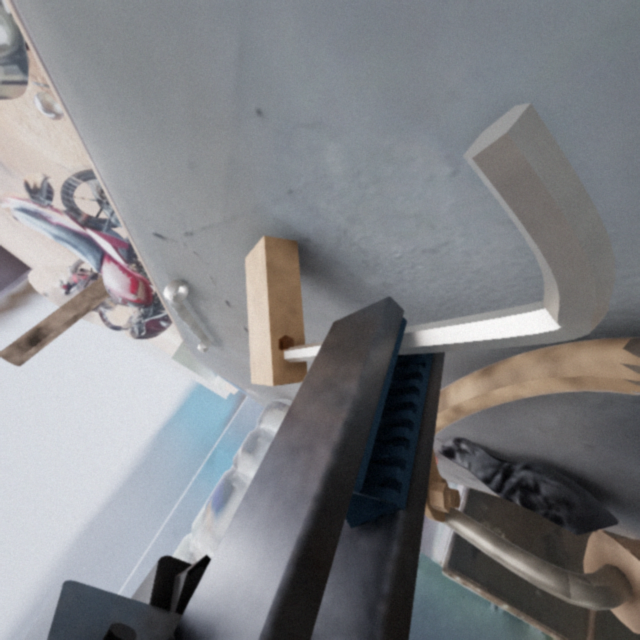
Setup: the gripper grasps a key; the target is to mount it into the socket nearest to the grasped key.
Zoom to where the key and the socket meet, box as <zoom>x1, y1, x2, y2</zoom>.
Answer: <zoom>250, 300, 350, 400</zoom>
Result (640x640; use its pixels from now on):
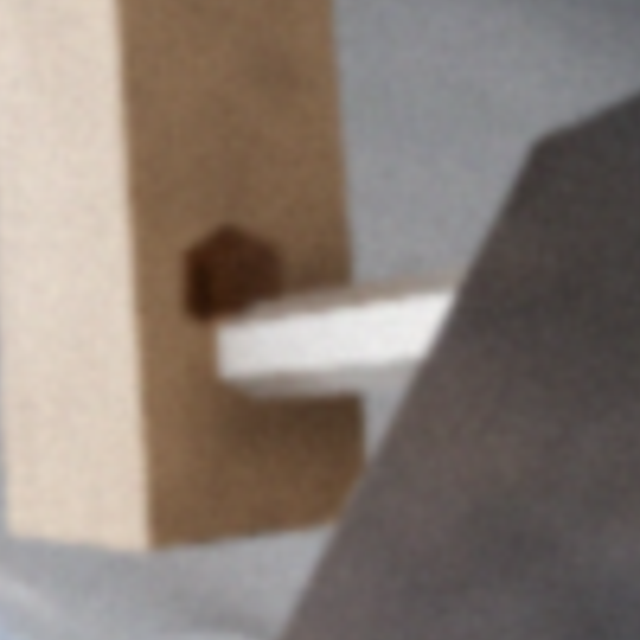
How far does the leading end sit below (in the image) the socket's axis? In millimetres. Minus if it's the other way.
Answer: +5.6
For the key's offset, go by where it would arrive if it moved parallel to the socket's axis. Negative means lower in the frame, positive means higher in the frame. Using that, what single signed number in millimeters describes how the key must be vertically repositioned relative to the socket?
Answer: +5.6 mm
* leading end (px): [256, 350]
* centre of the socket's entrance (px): [232, 280]
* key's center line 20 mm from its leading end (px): [380, 332]
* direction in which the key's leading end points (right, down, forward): [-0.50, 0.17, 0.85]
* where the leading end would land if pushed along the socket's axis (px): [238, 352]
